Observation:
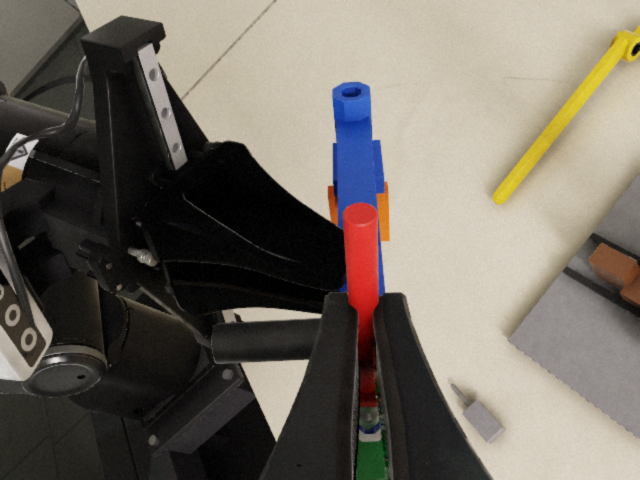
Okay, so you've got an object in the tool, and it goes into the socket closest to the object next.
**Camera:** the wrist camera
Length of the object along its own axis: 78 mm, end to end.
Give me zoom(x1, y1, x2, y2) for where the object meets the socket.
zoom(310, 380, 410, 480)
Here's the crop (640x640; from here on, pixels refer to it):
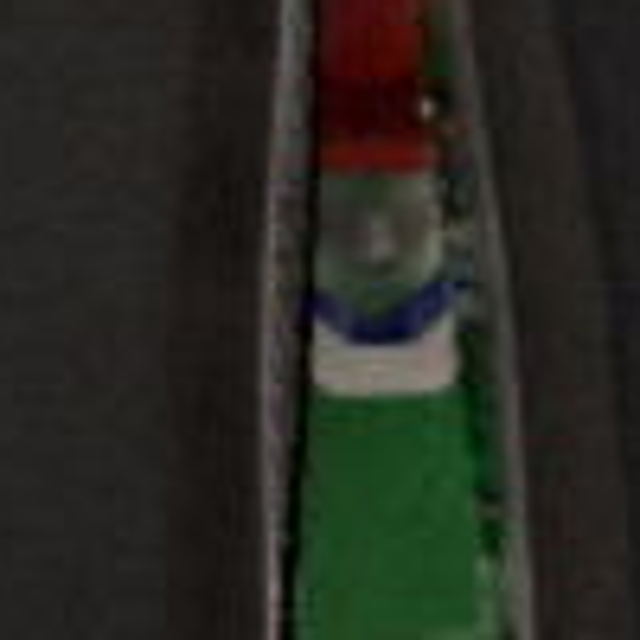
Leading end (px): x=371, y=281
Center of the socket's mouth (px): x=379, y=275
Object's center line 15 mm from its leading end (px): x=364, y=97
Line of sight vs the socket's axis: 28°
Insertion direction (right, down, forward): [0.09, 0.70, 0.71]
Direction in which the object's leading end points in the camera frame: [0.07, 0.71, 0.70]
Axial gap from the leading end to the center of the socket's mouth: 3 mm
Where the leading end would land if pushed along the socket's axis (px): x=373, y=315

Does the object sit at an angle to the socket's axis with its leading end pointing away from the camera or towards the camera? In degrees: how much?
0°

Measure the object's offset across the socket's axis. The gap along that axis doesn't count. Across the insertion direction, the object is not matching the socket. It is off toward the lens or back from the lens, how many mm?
Toward the lens, 2 mm.

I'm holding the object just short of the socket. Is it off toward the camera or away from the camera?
It's off toward the camera.

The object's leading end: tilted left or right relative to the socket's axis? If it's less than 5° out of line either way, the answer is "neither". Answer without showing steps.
neither
